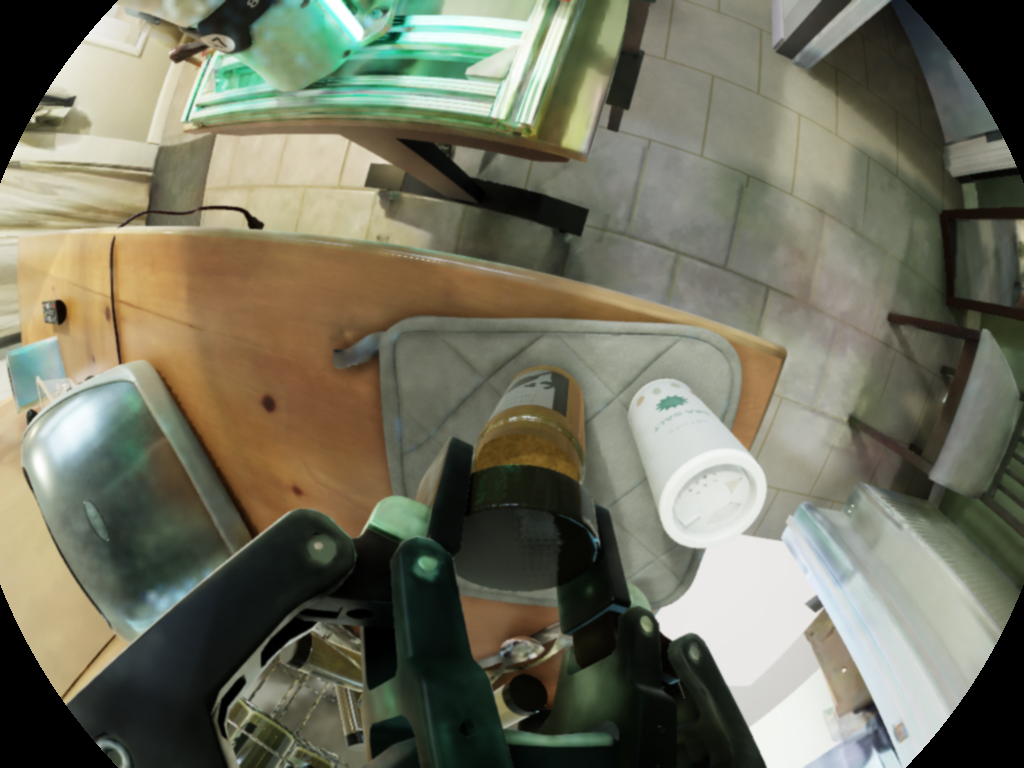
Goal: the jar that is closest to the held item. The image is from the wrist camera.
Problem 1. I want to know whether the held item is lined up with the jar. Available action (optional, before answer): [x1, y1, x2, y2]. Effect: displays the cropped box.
[330, 390, 650, 710]
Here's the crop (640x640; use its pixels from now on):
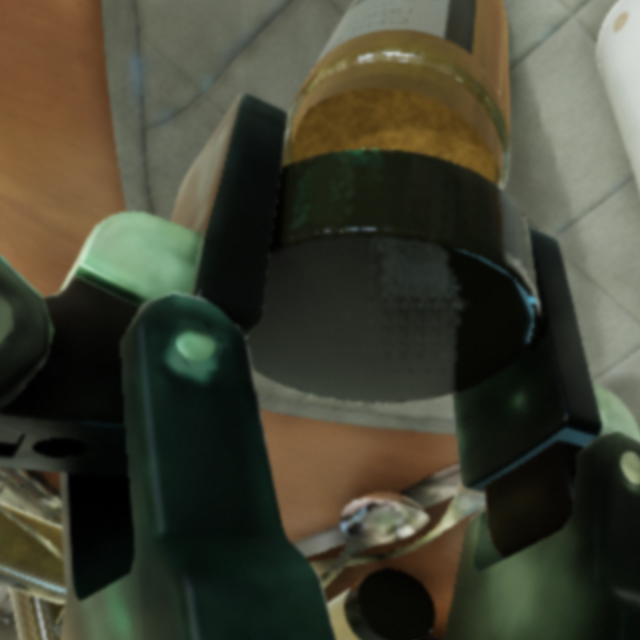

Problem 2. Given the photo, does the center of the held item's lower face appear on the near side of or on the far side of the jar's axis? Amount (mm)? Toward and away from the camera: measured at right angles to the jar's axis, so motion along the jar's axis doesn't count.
3.1 mm to the near side

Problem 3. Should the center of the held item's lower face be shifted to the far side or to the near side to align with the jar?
Far side

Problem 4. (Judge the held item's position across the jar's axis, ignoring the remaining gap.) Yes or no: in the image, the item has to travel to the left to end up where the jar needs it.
Yes

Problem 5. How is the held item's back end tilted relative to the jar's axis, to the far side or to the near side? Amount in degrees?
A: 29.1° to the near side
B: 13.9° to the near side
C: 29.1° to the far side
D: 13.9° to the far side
D

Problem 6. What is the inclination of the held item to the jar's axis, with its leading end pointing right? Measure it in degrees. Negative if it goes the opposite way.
-9.8

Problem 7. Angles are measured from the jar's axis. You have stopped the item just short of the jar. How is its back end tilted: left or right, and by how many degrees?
Right, 9.8°
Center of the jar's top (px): (391, 168)
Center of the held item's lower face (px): (376, 255)
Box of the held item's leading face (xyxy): [225, 147, 529, 333]
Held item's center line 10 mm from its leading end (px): (374, 312)
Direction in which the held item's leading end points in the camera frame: [0.04, -0.53, 0.85]
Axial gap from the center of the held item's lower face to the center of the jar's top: 30.0 mm
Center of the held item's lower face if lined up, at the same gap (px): (364, 268)
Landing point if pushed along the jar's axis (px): (401, 155)
